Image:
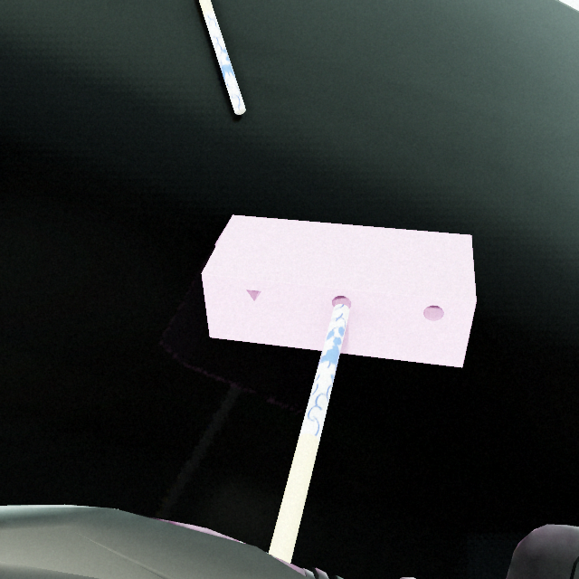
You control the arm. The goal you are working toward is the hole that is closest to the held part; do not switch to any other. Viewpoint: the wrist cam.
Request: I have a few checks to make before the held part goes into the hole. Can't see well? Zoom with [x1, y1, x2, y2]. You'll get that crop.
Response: [300, 260, 400, 360]
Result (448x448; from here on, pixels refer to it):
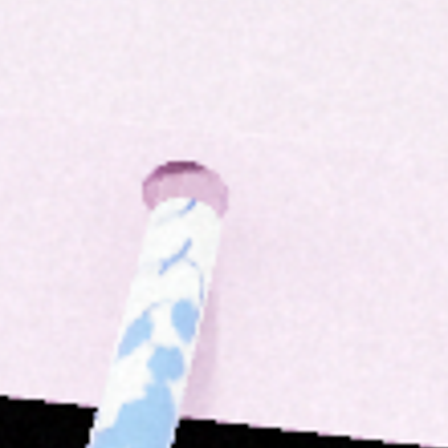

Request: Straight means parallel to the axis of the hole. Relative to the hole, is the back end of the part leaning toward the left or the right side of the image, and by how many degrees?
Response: Toward the left side, 2 degrees

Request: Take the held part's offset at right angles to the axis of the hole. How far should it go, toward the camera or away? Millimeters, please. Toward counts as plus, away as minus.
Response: +2.2 mm
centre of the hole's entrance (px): (185, 195)
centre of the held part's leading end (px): (186, 221)
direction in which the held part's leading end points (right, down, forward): [0.22, -0.59, 0.78]
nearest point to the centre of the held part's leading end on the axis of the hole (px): (184, 202)
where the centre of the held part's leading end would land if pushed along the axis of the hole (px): (188, 213)
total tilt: 2°
